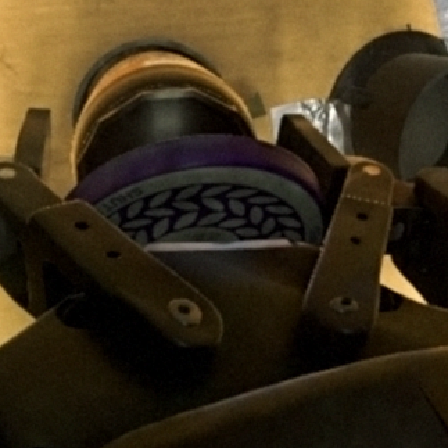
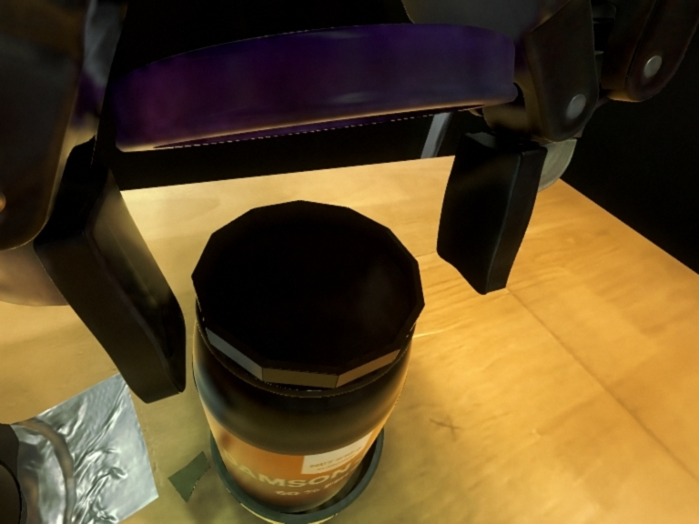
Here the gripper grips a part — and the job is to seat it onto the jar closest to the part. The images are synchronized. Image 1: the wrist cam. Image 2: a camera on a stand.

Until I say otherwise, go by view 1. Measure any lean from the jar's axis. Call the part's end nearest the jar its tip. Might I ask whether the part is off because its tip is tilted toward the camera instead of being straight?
Yes
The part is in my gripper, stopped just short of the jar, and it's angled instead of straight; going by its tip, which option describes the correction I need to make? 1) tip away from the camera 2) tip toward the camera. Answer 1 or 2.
1
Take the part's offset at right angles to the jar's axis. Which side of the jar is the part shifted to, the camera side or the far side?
The far side, 2 mm.
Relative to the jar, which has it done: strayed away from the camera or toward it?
away
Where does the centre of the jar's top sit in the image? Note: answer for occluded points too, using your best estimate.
(173, 185)
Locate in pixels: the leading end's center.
(188, 237)
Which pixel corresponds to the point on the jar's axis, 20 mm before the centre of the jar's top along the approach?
(178, 206)
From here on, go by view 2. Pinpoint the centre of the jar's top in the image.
(314, 268)
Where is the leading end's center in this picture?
(321, 127)
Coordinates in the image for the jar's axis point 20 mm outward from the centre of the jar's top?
(321, 207)
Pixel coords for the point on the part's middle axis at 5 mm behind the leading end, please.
(317, 98)
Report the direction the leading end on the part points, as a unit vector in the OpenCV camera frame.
[0.12, 0.93, 0.36]
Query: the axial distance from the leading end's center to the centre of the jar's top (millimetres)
38
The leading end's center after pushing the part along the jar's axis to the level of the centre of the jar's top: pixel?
(307, 263)
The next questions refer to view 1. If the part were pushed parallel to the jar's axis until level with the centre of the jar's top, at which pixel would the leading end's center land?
(176, 192)
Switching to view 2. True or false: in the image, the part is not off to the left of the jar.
False
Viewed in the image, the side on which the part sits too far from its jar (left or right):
Left
